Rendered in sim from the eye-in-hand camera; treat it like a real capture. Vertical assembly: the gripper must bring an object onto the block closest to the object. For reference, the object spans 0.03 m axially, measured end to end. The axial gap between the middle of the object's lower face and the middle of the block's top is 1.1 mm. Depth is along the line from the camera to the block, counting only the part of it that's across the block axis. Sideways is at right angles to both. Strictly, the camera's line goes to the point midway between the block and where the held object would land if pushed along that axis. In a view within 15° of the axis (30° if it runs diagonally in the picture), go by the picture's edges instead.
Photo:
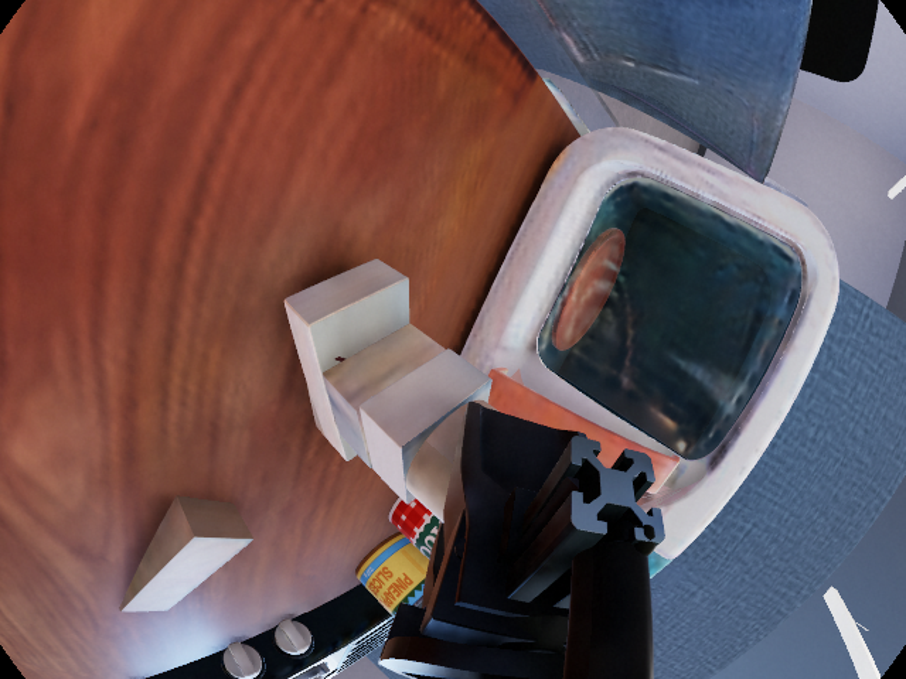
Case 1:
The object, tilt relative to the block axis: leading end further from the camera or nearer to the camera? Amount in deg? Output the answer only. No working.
0.6° nearer
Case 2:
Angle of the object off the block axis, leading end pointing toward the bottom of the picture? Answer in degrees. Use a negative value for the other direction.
1.0
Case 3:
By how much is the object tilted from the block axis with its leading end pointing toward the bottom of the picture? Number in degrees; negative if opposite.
1.0
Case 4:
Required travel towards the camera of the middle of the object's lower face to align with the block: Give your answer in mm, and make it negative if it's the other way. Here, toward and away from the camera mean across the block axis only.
-2.5
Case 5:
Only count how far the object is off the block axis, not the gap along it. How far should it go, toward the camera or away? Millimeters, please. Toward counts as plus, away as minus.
-2.5 mm
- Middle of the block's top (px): [448, 447]
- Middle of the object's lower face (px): [448, 447]
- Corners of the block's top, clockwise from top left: [401, 448], [494, 378], [479, 445], [407, 506]
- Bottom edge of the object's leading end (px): [410, 491]
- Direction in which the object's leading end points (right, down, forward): [-0.72, -0.49, 0.49]
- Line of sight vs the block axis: 69.8°
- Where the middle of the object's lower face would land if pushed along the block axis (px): [445, 444]
